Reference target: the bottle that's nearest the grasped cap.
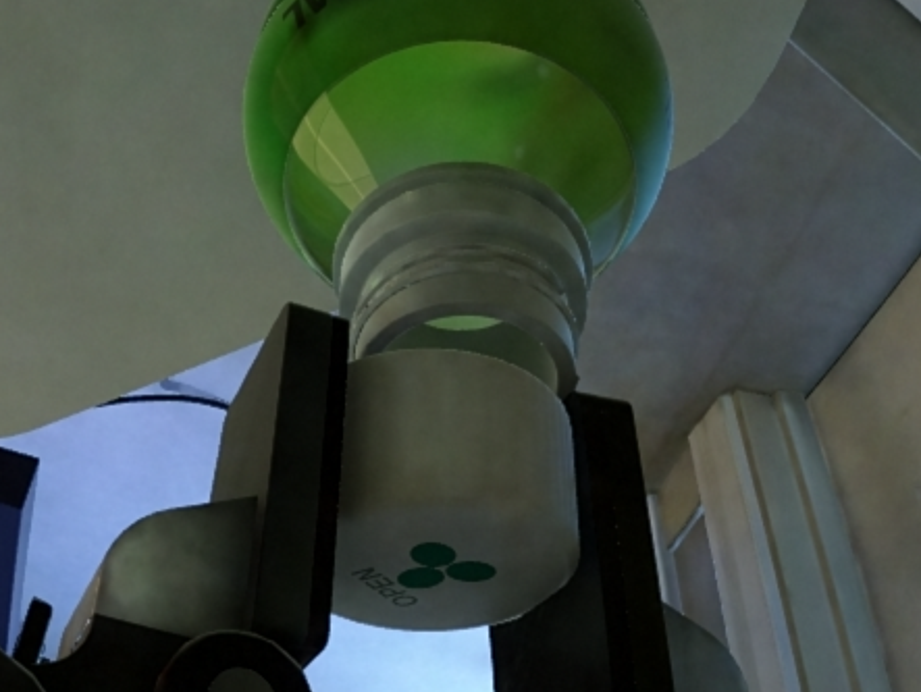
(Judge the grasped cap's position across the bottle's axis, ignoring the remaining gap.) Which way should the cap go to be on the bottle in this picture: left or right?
right
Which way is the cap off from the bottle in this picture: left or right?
left
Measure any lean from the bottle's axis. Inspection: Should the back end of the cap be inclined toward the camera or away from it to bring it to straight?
The back end should be inclined 9.6° toward the camera.
